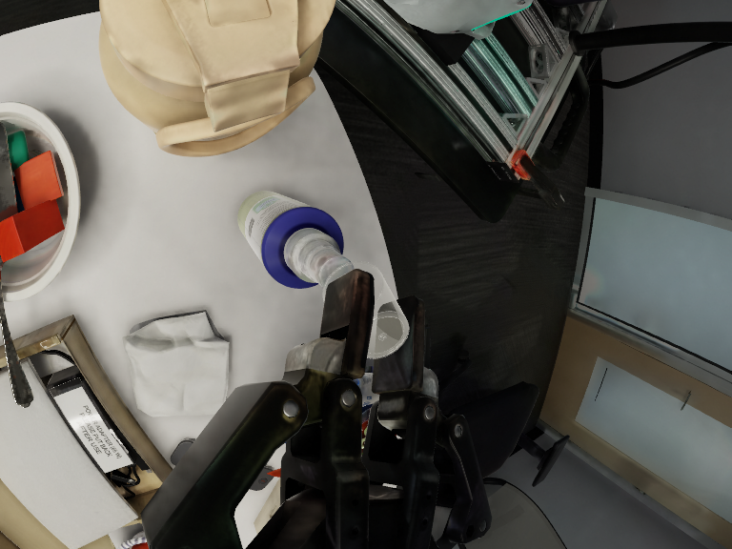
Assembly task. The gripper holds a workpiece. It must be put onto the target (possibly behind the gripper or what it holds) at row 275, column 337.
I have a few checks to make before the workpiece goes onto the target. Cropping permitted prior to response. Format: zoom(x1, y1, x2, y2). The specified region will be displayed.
zoom(280, 240, 420, 380)
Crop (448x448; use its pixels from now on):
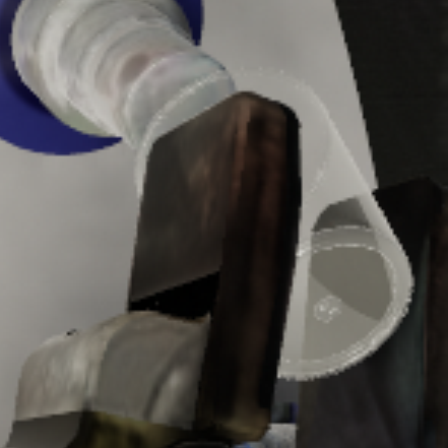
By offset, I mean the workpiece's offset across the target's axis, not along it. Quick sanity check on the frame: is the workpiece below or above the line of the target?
Below
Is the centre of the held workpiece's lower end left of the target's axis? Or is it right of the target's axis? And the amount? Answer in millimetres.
right, 1.0 mm
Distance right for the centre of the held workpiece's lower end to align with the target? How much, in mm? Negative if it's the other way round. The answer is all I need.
-1.0
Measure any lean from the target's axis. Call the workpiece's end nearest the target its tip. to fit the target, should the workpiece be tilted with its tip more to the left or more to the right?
left
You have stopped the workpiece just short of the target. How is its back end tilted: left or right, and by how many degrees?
Left, 6.2°
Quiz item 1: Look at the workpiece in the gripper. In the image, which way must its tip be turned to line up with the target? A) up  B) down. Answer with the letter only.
B
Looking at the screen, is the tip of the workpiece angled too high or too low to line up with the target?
Too high
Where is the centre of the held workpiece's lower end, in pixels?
[235, 158]
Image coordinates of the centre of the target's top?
[183, 112]
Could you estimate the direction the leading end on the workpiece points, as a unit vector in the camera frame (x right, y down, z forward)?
[-0.34, -0.47, 0.81]
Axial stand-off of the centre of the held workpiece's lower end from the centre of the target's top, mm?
15.3 mm
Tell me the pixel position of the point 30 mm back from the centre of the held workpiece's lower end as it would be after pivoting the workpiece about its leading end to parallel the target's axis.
[349, 247]
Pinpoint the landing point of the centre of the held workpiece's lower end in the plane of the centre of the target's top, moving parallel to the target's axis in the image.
[190, 123]
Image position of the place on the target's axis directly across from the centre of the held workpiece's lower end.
[227, 146]
